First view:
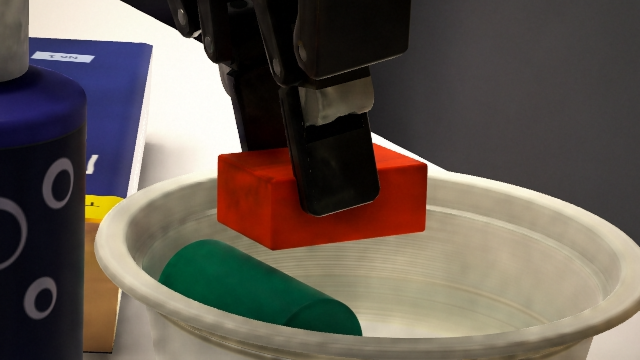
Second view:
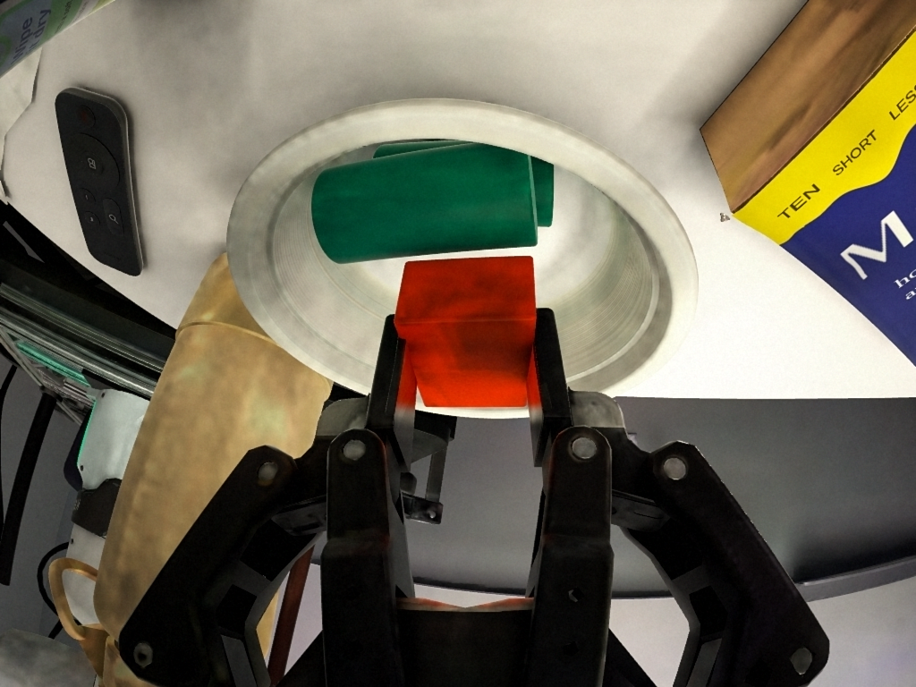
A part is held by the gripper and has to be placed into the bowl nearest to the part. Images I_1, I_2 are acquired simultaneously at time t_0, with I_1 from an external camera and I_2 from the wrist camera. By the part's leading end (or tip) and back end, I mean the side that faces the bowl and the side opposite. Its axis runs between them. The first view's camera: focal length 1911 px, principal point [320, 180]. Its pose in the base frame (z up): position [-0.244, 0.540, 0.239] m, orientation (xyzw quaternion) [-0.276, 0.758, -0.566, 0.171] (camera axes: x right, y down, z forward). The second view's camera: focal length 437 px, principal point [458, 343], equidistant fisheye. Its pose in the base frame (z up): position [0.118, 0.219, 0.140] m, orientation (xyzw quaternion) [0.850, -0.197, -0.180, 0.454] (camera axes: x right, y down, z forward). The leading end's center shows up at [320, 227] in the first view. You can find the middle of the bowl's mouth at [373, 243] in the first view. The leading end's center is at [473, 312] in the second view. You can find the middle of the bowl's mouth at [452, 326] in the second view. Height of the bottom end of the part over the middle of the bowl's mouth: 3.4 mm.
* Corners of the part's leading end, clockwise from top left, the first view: [216, 222], [369, 204], [425, 232], [267, 252]
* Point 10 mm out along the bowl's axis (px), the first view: [376, 209]
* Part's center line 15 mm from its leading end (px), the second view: [471, 356]
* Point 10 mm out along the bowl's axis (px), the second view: [448, 352]
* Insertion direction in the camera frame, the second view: [0.13, -0.84, 0.52]
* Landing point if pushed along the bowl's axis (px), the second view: [474, 303]
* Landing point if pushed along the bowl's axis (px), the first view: [319, 238]
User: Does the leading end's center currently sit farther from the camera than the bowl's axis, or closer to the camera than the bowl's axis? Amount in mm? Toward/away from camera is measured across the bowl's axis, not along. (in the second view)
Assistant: 14 mm closer
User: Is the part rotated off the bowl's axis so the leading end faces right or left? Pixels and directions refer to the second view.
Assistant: Left
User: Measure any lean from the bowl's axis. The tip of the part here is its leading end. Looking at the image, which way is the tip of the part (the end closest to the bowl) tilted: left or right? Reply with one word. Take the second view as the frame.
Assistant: left
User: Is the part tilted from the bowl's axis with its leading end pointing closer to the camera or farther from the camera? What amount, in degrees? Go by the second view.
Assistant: 1 deg farther
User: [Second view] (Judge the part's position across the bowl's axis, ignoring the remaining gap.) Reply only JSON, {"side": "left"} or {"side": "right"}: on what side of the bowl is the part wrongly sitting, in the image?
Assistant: {"side": "right"}
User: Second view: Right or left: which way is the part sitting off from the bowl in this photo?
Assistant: right
